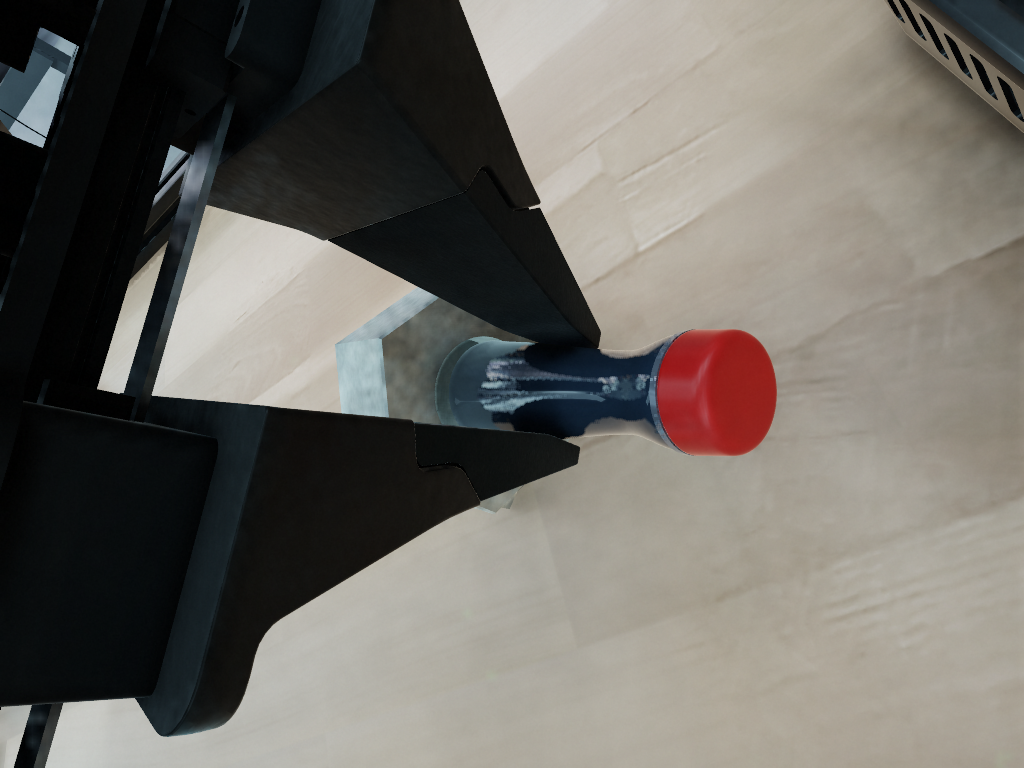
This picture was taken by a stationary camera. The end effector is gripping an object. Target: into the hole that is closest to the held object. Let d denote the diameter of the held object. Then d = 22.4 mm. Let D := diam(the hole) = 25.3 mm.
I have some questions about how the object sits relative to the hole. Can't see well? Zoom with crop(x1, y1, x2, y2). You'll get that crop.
crop(390, 130, 830, 570)
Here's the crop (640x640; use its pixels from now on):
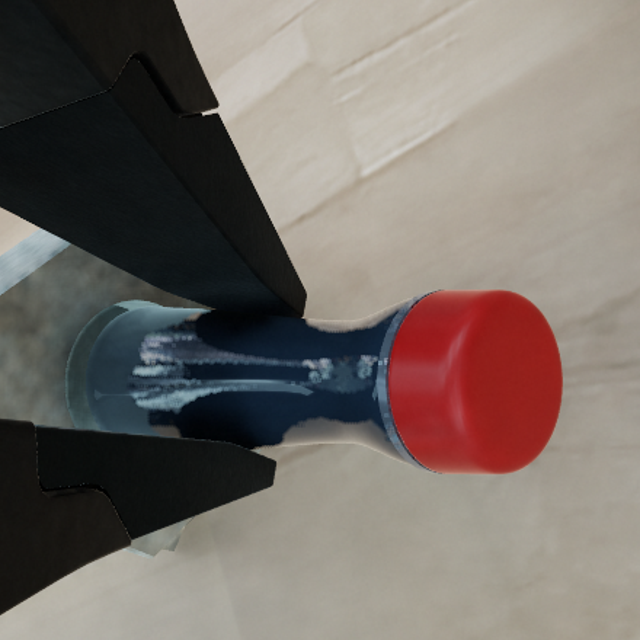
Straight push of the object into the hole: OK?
Yes. It's lined up and straight, so push it straight in.
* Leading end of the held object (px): (147, 381)
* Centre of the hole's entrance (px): (138, 383)
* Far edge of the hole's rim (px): (206, 384)
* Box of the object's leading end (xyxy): [82, 307, 206, 455]
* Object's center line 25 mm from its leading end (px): (256, 381)
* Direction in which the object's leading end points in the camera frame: [-0.58, 0.01, 0.81]
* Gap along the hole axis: 2.5 mm
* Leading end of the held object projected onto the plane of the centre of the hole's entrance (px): (138, 381)
